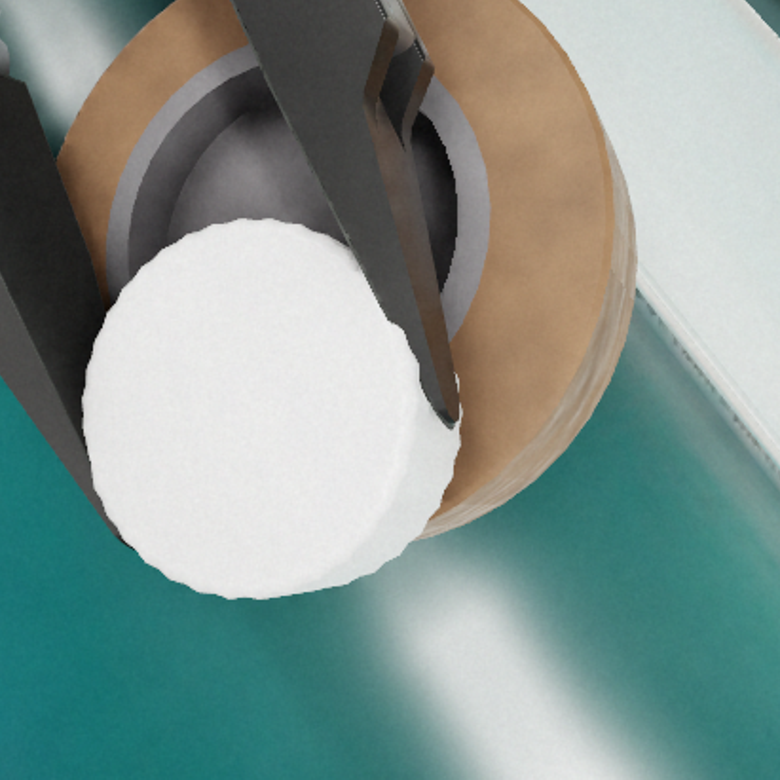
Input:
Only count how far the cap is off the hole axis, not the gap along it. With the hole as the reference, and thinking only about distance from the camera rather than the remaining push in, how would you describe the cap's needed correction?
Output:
Further from the camera
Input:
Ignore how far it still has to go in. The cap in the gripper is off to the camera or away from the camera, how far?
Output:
To the camera, 11.2 mm.
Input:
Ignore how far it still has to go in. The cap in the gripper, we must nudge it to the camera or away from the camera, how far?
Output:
Away from the camera, 11.2 mm.
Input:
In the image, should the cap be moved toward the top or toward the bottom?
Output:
Top
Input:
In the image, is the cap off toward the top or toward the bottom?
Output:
Bottom
